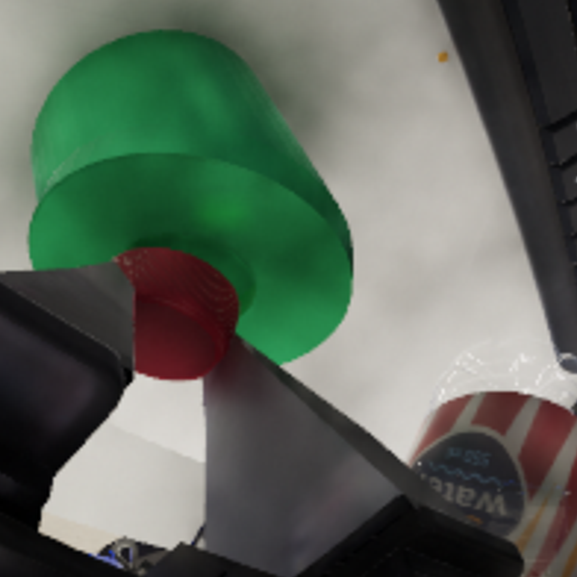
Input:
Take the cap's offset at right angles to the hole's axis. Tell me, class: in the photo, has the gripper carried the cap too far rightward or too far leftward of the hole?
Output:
It has carried it too far leftward.

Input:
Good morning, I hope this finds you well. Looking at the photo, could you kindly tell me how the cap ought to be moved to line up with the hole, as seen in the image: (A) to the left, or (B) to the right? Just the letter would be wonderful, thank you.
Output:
B

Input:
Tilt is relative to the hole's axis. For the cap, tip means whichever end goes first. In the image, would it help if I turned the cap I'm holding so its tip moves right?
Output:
No

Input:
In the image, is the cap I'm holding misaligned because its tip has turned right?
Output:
Yes

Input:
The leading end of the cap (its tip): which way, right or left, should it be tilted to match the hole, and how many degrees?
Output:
Left, 3°

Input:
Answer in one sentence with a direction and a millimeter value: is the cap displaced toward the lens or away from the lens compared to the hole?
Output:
It is displaced 9.1 mm toward the lens.

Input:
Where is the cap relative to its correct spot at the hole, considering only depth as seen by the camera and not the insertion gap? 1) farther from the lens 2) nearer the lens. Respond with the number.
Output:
2
